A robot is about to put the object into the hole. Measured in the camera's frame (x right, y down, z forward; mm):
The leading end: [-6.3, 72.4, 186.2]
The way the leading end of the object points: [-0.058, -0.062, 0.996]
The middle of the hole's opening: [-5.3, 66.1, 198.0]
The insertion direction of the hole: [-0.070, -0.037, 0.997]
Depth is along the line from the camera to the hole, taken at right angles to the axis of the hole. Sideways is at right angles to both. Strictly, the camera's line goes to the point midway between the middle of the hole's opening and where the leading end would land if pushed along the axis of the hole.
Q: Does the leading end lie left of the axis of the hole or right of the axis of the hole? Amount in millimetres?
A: Left, 2.4 mm
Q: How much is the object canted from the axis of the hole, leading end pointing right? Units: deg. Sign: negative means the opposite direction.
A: 1
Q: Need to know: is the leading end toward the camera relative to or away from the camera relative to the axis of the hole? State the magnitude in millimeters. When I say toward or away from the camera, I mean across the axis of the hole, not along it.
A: Away, 5.7 mm
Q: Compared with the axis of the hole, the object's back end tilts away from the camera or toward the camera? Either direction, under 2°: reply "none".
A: none
